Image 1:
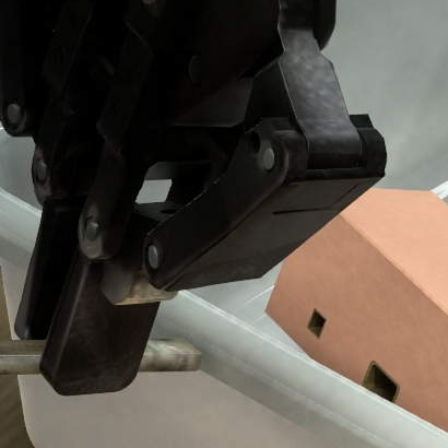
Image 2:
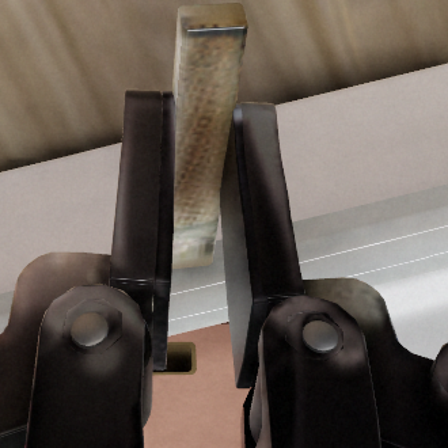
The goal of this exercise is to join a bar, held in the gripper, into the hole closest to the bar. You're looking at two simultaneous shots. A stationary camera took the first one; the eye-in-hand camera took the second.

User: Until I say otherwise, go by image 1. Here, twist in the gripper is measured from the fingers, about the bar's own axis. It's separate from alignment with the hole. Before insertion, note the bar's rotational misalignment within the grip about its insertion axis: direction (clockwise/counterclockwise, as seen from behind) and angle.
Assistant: Counterclockwise, 8.5°

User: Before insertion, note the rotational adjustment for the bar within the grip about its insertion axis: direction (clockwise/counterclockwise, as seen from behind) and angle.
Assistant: Clockwise, 8.5°

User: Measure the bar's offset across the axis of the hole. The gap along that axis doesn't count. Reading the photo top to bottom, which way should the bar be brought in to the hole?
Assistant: Toward the bottom

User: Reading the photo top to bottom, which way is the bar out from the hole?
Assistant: Toward the top

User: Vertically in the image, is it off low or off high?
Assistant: High

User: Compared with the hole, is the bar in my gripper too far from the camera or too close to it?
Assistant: It's too close to the camera.

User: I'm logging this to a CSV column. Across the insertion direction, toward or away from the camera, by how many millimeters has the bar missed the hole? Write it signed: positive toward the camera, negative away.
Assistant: 4.5

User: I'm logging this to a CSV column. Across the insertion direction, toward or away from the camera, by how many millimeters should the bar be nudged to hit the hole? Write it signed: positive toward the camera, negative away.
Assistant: -4.5

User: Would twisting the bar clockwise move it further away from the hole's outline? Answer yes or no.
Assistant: No
